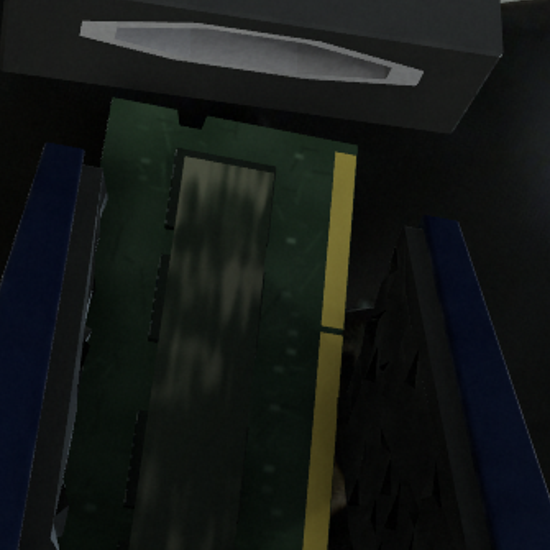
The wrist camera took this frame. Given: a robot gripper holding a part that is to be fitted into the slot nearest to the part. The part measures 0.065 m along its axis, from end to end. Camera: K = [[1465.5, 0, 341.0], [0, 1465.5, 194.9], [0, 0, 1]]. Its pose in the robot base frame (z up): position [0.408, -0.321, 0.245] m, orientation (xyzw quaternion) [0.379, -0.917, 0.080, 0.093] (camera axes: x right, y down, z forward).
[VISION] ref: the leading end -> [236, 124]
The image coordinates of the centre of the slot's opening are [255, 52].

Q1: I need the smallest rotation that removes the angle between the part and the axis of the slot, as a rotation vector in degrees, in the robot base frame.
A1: [0, -2, 4]
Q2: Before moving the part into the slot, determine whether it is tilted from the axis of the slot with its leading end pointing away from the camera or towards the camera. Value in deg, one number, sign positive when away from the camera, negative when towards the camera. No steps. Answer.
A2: +1
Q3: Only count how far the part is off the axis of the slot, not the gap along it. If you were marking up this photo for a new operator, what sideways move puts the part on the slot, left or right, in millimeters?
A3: Right, 1.9 mm
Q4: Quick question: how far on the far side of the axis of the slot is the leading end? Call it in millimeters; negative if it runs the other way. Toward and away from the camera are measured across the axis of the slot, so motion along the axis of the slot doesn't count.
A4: +1.8
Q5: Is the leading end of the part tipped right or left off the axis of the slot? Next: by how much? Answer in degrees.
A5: right, 4 degrees
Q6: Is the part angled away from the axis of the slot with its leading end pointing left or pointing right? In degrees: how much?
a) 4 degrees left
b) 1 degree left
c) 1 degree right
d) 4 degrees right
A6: d
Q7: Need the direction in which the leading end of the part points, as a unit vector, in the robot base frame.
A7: [0.51, -0.76, -0.40]
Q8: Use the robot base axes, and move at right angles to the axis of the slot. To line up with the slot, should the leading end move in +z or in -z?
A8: +z
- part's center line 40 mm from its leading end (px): [195, 451]
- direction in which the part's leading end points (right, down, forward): [0.07, -0.86, 0.50]
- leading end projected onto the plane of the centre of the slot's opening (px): [239, 59]
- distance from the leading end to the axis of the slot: 2.6 mm
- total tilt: 4 degrees
